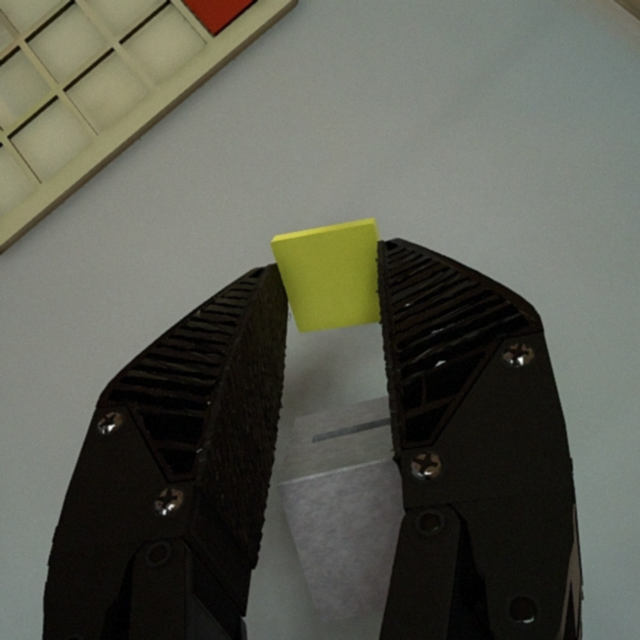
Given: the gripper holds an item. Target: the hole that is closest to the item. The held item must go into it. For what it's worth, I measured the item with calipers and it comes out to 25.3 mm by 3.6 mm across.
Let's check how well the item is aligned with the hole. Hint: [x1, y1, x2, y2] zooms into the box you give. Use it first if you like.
[140, 150, 490, 500]
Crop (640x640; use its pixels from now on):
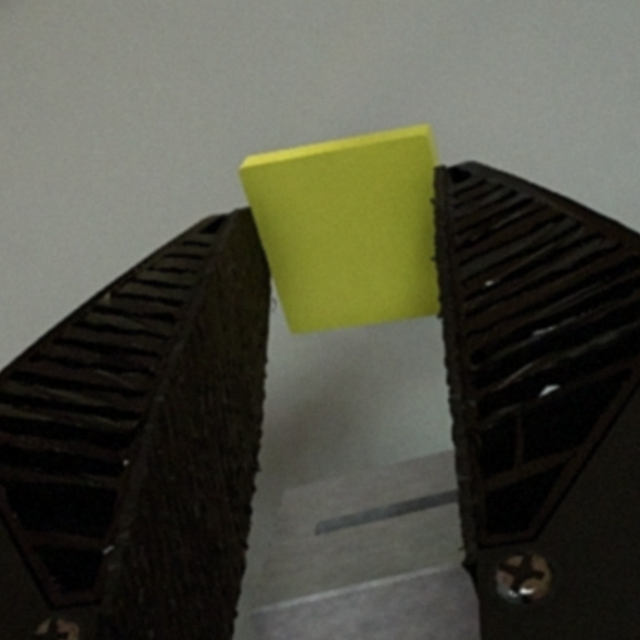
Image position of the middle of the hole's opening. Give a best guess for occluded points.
(407, 507)
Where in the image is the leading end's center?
(380, 316)
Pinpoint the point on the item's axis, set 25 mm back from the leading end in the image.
(332, 148)
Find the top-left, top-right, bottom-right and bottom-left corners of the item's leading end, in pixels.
(296, 322), (472, 297), (470, 310), (290, 334)
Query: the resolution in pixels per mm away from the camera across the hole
2.6
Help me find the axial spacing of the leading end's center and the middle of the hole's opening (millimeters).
26.5 mm
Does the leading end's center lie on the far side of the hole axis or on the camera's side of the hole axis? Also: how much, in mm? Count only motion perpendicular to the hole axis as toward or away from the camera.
far side, 2.6 mm
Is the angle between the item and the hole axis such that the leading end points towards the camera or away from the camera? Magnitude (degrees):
away, 15°
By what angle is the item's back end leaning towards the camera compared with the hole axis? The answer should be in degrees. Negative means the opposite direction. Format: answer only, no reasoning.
15
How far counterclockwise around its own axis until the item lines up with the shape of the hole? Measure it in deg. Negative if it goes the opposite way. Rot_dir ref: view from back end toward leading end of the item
12
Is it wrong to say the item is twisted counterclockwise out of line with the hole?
Yes
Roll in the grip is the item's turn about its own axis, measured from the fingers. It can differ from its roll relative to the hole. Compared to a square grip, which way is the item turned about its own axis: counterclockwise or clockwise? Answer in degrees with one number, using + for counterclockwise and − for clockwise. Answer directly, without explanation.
-5
